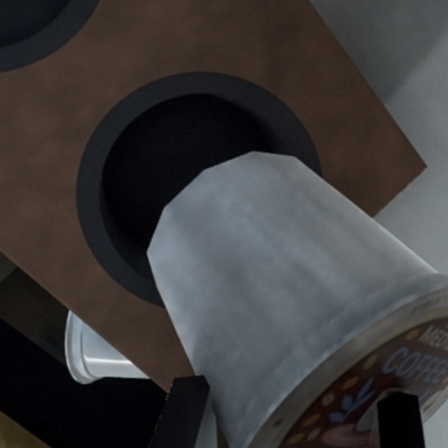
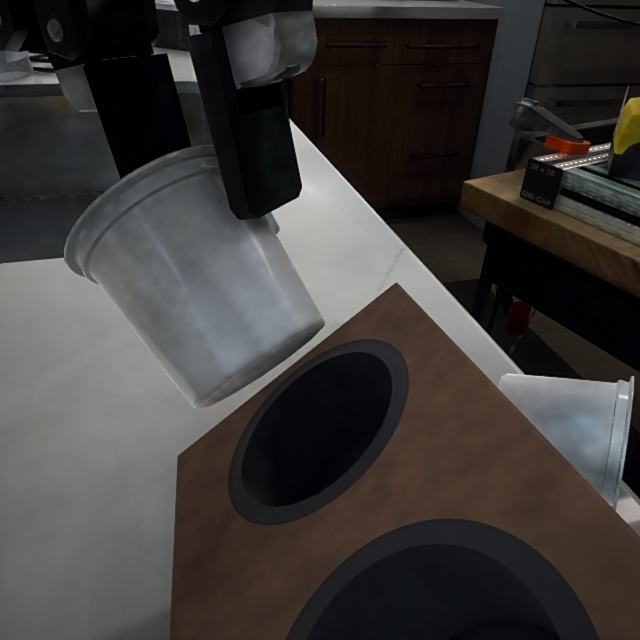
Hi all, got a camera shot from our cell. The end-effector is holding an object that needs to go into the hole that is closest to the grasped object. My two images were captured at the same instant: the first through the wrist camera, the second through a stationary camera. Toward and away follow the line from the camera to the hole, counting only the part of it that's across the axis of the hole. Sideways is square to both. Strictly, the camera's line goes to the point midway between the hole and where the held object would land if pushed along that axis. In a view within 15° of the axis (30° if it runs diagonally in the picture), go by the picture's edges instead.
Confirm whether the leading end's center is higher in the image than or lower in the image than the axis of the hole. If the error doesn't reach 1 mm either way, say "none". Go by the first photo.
lower
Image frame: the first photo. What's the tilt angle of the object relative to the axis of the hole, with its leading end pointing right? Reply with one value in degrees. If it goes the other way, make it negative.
-18
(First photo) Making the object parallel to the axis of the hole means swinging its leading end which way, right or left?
right
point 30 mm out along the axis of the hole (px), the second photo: (231, 341)
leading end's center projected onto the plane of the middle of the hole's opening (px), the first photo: (221, 211)
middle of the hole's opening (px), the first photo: (208, 197)
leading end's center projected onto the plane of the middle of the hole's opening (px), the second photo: (309, 412)
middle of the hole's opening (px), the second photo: (313, 422)
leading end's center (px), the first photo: (236, 229)
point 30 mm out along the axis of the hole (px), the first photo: (233, 226)
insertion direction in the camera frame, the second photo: [0.60, 0.68, 0.43]
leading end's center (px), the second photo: (263, 366)
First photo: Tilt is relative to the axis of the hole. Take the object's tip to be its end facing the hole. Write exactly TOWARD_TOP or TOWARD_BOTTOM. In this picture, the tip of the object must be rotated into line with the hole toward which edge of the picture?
TOWARD_BOTTOM
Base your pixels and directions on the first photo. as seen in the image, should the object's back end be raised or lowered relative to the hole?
it should be raised.
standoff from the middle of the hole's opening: 18.2 mm
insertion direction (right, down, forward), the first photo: [-0.34, -0.21, 0.92]
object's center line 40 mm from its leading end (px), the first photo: (355, 380)
